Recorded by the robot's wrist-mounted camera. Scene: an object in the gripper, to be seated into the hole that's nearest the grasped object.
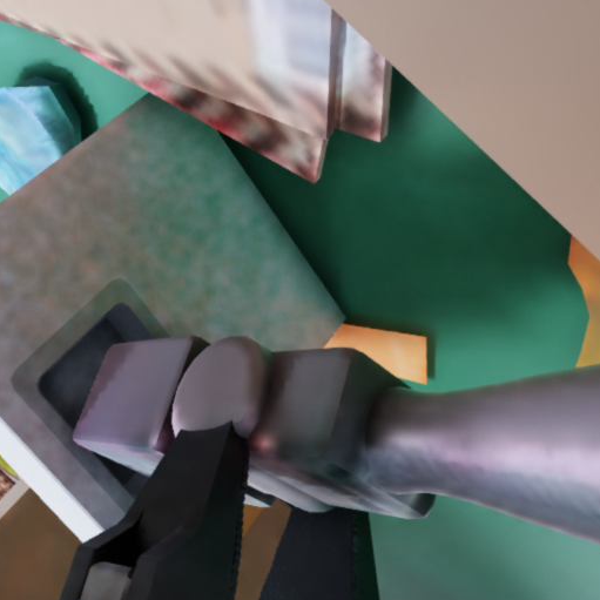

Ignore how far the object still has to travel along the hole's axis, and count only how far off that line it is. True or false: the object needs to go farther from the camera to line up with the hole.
False
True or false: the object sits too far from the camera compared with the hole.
True
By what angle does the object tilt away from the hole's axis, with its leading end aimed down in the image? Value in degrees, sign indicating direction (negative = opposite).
-1
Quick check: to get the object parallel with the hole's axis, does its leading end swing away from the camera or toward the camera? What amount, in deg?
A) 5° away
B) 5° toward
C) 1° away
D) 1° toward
A
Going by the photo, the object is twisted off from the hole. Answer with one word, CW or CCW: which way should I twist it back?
CW
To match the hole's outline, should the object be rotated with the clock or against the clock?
with
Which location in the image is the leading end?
[144, 418]
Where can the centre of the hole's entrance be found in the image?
[131, 400]
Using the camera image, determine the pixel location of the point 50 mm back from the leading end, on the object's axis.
[310, 427]
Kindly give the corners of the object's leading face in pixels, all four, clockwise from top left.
[107, 342], [209, 400], [178, 490], [67, 439]
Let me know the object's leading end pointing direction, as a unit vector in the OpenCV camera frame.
[-0.60, 0.10, 0.80]
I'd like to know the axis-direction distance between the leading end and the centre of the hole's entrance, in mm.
1 mm
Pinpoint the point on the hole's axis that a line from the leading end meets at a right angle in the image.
[134, 400]
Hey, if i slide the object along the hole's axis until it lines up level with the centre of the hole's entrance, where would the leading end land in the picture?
[141, 418]
